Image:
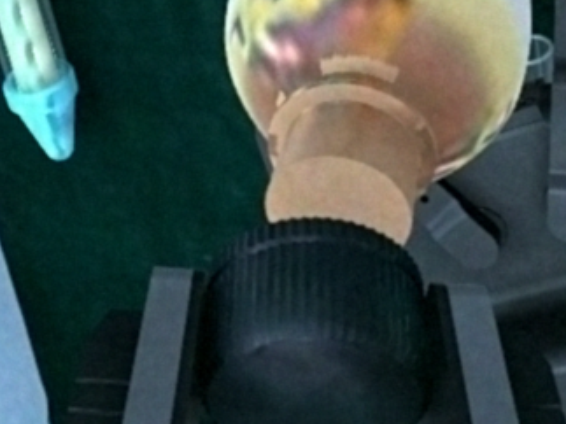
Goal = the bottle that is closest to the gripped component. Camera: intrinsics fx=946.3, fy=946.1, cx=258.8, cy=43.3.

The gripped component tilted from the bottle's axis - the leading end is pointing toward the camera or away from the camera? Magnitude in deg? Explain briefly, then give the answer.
If it were straight, the gripped component would be seen about 49° from end-on
It's seen about 51° from end-on
Its rear end leans 51 - 49 = 2° away from the camera, so its leading end points toward the camera
Answer: toward, 2 degrees

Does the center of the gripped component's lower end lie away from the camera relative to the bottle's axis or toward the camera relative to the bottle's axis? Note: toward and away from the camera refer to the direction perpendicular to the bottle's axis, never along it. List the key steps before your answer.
Leading end at (313, 291), bottle at (337, 214)
Gap along the axis ≈ 27.6 mm
Pushed straight on, it lands at (342, 161)
Its miss has a component of 52.1 px toward the camera
Scale that way ≈ 4.52 px/mm
Offset = 52.1 / 4.52 = 11.5 mm
Answer: toward
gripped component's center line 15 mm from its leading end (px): (314, 389)
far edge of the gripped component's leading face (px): (298, 356)
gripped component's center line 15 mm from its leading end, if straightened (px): (293, 382)
